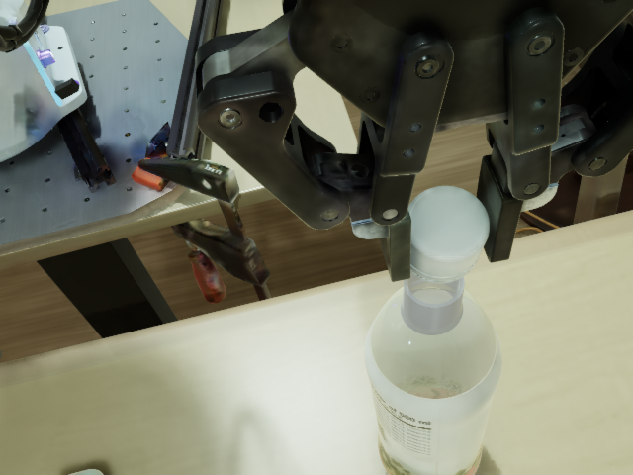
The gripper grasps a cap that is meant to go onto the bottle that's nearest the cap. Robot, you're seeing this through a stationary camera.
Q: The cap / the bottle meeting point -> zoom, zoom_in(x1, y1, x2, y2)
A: zoom_in(340, 170, 530, 360)
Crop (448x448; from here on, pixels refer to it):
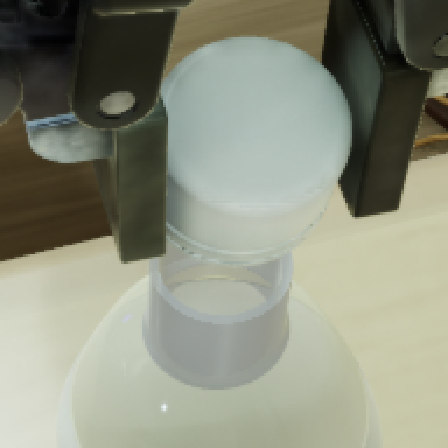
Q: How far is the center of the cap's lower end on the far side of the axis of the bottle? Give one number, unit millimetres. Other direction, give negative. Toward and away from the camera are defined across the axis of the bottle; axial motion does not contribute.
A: 1.8
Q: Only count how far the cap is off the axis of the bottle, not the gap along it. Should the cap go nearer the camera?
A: Yes
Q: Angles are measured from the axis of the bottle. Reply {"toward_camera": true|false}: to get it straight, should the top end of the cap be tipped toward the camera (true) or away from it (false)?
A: {"toward_camera": false}
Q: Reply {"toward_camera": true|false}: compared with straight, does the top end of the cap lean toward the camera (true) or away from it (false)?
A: {"toward_camera": true}
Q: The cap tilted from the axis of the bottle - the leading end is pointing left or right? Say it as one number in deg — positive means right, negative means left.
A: -5
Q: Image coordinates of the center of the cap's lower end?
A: x=232, y=177
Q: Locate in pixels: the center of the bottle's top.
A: x=221, y=262
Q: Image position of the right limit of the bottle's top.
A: x=294, y=265
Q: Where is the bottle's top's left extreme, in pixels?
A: x=148, y=258
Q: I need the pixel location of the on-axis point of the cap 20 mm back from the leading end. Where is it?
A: x=245, y=127
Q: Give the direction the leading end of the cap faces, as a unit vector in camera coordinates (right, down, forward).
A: [0.09, 0.39, 0.92]
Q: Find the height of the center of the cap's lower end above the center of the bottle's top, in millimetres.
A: 22.2 mm
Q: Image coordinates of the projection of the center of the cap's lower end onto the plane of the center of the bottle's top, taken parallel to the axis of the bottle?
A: x=229, y=253
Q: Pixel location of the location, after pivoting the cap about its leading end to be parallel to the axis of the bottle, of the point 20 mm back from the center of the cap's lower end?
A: x=235, y=97
